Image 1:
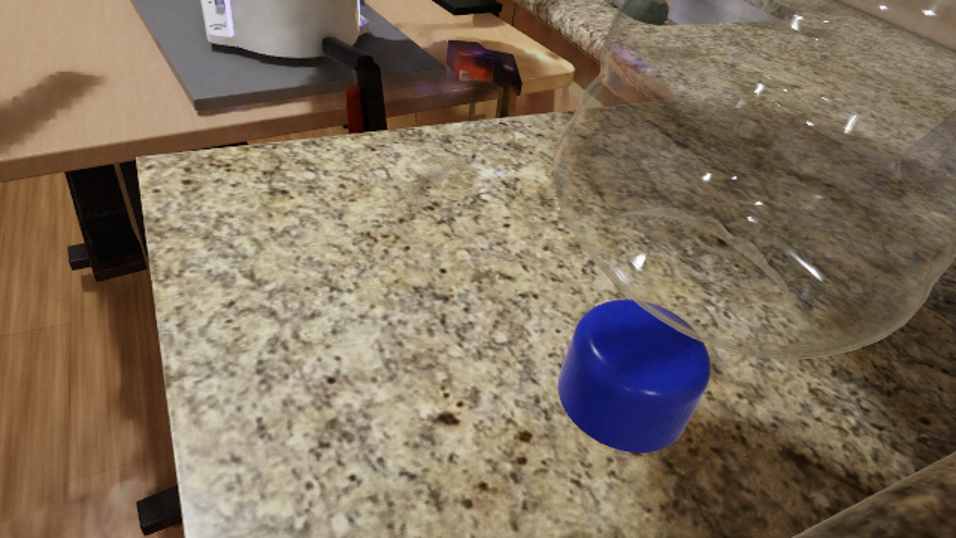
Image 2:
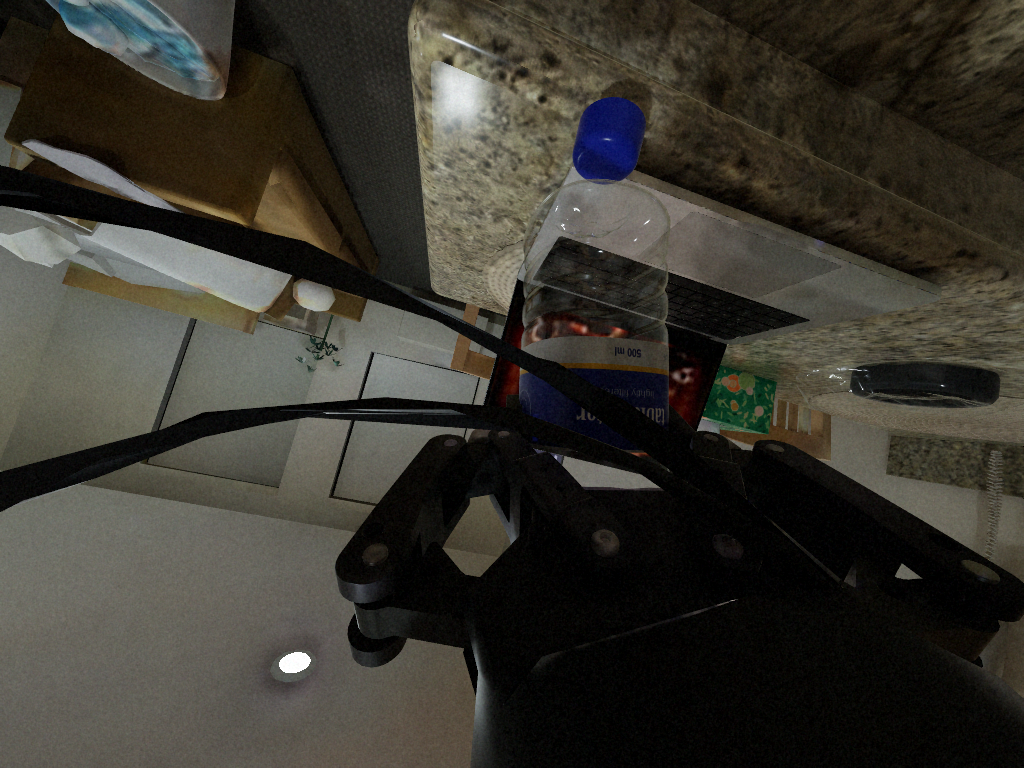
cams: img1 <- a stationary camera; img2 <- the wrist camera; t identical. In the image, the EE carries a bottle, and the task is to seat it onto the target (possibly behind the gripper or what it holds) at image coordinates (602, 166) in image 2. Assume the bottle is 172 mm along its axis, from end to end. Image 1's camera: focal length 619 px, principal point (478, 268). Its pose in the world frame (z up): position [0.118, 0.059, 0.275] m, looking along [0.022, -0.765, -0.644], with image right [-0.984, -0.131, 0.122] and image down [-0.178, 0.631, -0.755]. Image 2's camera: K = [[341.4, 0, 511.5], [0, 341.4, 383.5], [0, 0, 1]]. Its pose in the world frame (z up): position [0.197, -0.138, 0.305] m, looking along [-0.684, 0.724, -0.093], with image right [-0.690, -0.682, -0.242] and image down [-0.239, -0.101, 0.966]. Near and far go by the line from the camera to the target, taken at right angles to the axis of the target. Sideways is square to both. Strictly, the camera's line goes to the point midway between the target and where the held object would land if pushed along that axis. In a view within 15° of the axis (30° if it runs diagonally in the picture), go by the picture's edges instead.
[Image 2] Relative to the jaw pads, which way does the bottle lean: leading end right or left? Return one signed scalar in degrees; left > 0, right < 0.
-1
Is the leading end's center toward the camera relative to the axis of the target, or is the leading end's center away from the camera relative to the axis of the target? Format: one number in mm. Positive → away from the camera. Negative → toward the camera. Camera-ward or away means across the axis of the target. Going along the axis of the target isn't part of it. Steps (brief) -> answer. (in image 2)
Image 2: leading end at (592, 213), target at (602, 166)
Image 1: leading end at (695, 268), target at (647, 338)
Let g be the gap along the axis, d the offset away from image 2's camera, and s the offset to the right in image 2
s ≈ 0.5 mm
In image 2 it looks 19.0 mm out along the axis: 0.77 g + 0.64 d = 19.0
In image 1 it looks 2.9 mm across the axis (right is positive): 0.94 d + 0.35 s = 2.9
Solving: g = 22.3 mm, d = 2.9 mm
Answer: +2.9
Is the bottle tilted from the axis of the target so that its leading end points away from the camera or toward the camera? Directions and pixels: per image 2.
Toward
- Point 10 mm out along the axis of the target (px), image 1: (661, 305)
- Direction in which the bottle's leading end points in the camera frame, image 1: [-0.30, 0.79, 0.53]
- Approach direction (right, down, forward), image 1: [-0.12, 0.76, 0.64]
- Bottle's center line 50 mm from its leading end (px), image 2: (590, 317)
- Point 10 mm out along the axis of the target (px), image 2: (597, 185)
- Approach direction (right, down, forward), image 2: [0.24, -0.97, 0.09]
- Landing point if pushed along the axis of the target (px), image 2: (602, 171)
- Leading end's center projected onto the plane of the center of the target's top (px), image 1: (659, 345)
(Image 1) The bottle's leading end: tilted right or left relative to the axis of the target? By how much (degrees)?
Left, 6°
